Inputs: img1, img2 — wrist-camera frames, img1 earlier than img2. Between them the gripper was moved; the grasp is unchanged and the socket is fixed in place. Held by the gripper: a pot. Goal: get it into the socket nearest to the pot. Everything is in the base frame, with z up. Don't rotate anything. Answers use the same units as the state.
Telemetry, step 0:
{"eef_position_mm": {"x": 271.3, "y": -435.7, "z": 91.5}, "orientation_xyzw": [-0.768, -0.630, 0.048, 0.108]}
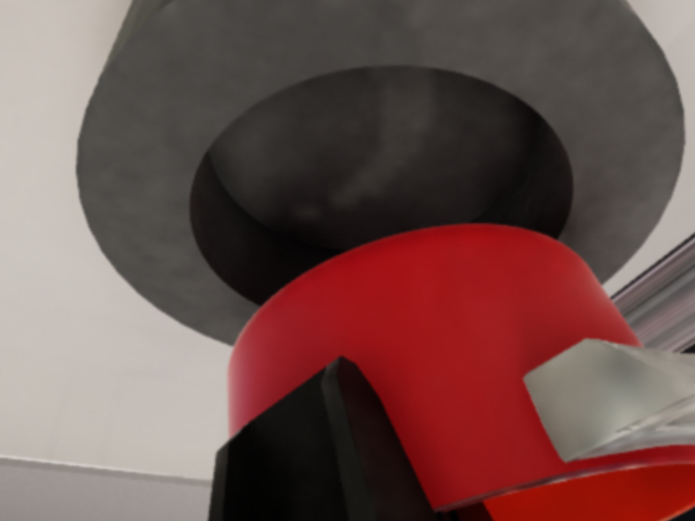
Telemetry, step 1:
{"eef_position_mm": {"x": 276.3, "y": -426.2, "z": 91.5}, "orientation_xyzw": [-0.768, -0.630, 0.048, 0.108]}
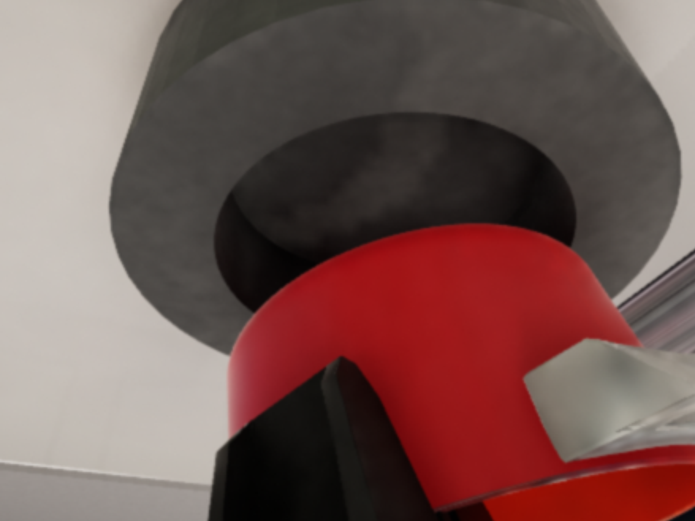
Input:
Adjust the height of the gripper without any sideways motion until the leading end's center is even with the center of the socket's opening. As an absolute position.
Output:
{"x": 276.3, "y": -426.2, "z": 74.0}
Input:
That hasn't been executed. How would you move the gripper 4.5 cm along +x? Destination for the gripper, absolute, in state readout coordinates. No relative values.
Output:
{"x": 321.3, "y": -426.2, "z": 91.5}
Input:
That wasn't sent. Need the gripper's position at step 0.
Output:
{"x": 271.3, "y": -435.7, "z": 91.5}
